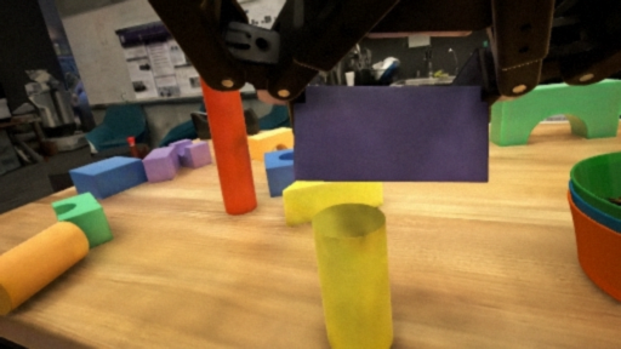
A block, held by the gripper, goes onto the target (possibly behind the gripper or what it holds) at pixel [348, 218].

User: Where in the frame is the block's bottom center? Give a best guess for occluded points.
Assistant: (374, 181)

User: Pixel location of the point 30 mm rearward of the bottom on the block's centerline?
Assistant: (374, 121)

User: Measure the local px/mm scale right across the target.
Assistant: 1.9

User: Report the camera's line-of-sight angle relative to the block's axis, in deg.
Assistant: 89.1°

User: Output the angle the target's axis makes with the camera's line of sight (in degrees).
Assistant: 62.2°

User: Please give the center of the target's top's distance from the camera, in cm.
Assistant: 17.3 cm

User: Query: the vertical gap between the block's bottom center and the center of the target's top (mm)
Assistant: 18.8 mm

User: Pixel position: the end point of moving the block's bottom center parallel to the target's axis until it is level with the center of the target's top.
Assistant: (376, 214)

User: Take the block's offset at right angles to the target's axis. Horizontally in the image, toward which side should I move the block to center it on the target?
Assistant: The left.

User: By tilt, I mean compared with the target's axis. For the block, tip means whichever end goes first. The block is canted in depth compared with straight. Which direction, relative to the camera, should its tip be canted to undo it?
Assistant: Away from the camera

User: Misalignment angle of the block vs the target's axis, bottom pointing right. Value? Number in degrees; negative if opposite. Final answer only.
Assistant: -4.7

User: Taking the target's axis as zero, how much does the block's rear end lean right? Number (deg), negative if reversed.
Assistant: 4.7

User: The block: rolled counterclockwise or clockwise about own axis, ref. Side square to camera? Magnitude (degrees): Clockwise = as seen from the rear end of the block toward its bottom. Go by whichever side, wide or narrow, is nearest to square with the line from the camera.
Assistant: Counterclockwise, 9.8°

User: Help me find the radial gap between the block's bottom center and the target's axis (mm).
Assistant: 14.7 mm
